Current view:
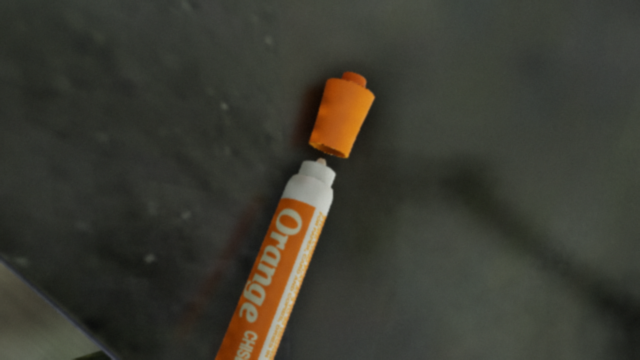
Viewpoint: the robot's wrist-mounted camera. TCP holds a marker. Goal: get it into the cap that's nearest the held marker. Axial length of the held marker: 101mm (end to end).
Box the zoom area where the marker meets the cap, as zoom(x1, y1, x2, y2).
zoom(260, 110, 400, 250)
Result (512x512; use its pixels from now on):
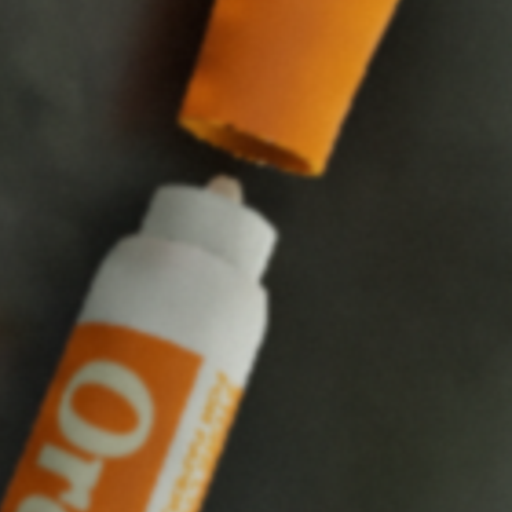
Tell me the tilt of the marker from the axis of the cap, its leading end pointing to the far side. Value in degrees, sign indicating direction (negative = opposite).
+12
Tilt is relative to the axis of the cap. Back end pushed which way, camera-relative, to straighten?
Away from the camera.
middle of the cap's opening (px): [249, 146]
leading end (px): [229, 178]
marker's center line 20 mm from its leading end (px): [157, 364]
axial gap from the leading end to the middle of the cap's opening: 3.8 mm
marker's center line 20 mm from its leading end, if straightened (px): [158, 372]
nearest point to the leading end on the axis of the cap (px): [236, 182]
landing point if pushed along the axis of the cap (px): [242, 142]
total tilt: 12°
